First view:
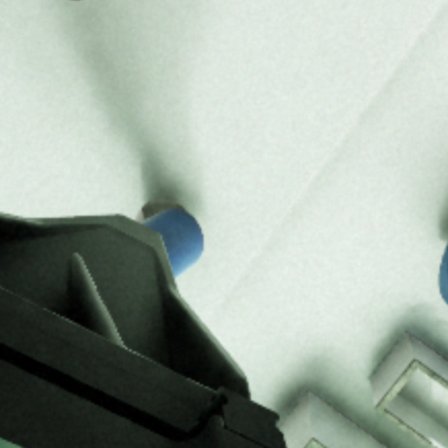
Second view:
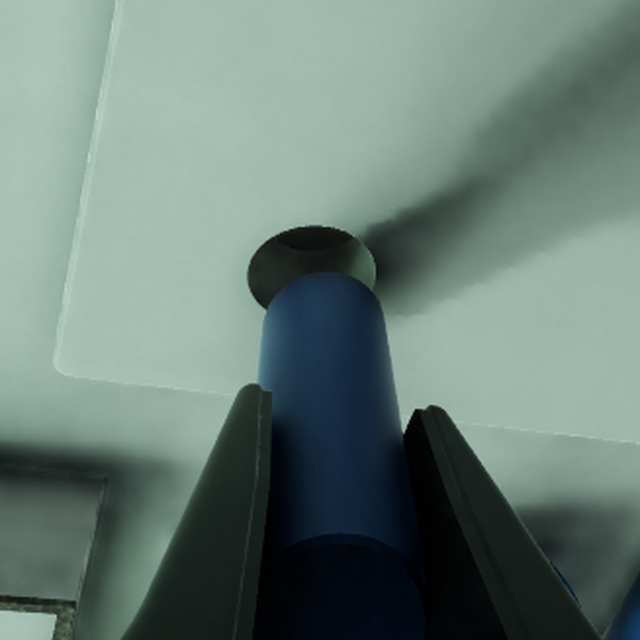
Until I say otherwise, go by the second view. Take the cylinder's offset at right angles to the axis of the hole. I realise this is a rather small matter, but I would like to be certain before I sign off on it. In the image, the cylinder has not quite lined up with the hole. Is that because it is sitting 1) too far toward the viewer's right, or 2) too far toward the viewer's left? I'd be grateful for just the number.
1
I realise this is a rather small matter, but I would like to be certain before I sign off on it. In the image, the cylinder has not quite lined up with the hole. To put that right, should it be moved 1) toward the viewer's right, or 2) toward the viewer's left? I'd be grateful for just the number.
2
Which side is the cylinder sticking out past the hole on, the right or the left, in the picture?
right
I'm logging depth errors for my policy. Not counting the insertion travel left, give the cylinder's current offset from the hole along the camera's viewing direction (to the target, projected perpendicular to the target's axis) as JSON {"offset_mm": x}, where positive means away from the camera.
{"offset_mm": 4.1}
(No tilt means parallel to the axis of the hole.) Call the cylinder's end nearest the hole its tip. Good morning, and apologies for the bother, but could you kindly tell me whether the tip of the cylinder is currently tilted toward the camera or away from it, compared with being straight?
Away
